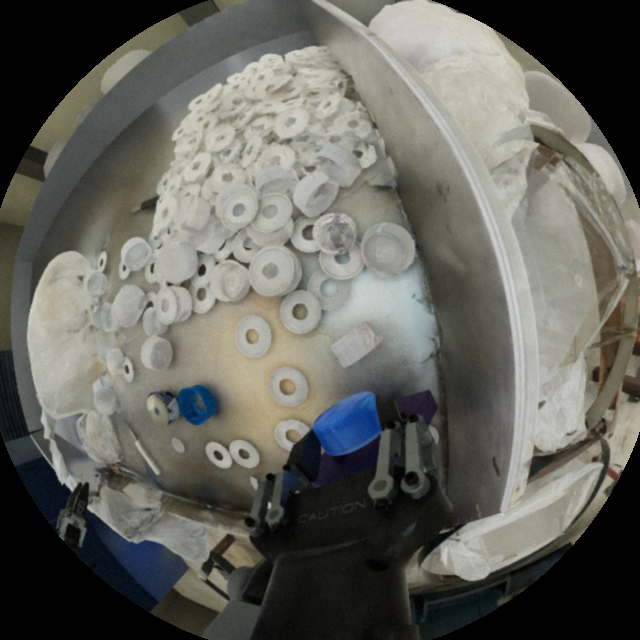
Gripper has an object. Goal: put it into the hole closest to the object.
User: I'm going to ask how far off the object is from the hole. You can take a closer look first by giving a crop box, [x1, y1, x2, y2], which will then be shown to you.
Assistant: [310, 370, 480, 540]
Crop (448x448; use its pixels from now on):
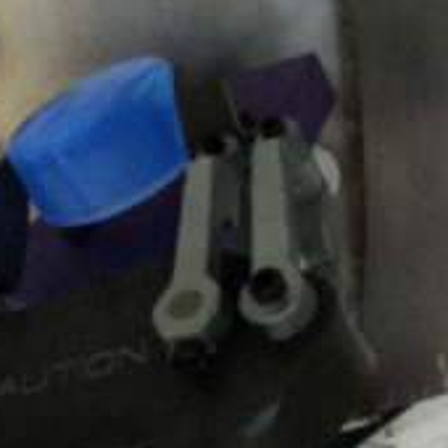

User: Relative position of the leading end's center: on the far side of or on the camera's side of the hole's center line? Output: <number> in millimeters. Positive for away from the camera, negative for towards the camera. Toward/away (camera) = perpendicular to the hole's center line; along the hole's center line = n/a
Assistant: -19.2

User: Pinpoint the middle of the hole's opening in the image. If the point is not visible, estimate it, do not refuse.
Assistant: [135, 191]

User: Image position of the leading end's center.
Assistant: [122, 167]

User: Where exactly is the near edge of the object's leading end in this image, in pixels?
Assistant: [144, 200]

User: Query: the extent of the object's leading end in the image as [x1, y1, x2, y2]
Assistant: [39, 113, 207, 226]

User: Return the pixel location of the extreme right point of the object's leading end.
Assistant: [202, 117]

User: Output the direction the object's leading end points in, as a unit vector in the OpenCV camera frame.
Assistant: [0.50, 0.86, -0.11]

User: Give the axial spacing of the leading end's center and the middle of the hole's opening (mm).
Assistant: 18.7 mm

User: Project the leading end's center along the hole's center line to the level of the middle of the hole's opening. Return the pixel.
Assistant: [150, 210]
